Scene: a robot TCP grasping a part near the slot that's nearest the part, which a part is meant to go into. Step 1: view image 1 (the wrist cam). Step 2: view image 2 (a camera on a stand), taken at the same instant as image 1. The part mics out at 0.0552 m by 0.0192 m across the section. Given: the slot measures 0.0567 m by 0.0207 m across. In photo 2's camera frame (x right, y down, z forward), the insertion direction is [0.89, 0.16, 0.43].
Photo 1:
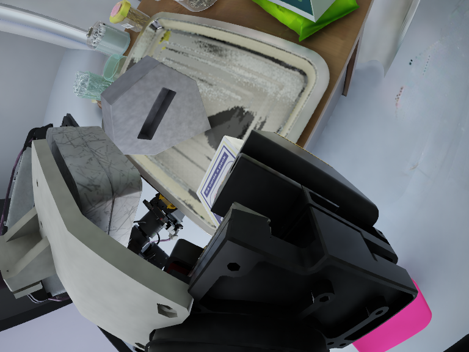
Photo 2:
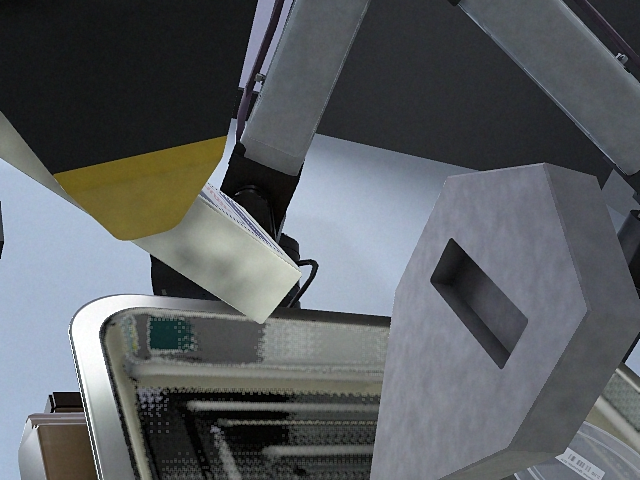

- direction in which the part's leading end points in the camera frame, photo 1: [-0.49, -0.60, 0.64]
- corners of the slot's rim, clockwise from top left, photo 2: [450, 236], [529, 320], [501, 371], [429, 281]
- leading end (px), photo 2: [253, 262]
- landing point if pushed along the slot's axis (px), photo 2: [474, 298]
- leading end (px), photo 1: [218, 167]
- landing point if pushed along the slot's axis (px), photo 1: [156, 114]

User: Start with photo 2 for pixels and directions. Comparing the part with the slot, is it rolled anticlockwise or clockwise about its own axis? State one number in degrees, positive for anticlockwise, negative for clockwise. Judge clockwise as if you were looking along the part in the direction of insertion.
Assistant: 9

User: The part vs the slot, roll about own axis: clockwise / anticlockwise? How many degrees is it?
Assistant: 9° anticlockwise
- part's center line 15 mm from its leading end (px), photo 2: [217, 237]

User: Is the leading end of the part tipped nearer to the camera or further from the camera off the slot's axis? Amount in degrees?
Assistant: 11° further

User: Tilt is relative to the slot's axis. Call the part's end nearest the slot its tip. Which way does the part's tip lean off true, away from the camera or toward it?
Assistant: Away
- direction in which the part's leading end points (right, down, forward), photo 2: [0.67, 0.52, 0.53]
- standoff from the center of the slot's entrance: 86 mm
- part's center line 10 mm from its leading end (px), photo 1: [223, 174]
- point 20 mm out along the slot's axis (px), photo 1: [168, 124]

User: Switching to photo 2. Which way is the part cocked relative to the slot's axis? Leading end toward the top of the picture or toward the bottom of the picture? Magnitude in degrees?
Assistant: 22° down

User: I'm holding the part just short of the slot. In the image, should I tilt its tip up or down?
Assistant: Up
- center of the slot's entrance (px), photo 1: [156, 115]
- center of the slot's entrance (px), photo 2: [474, 298]

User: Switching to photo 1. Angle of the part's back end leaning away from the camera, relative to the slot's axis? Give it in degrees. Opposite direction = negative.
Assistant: -23

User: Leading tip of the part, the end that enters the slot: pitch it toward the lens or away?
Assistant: Toward the lens
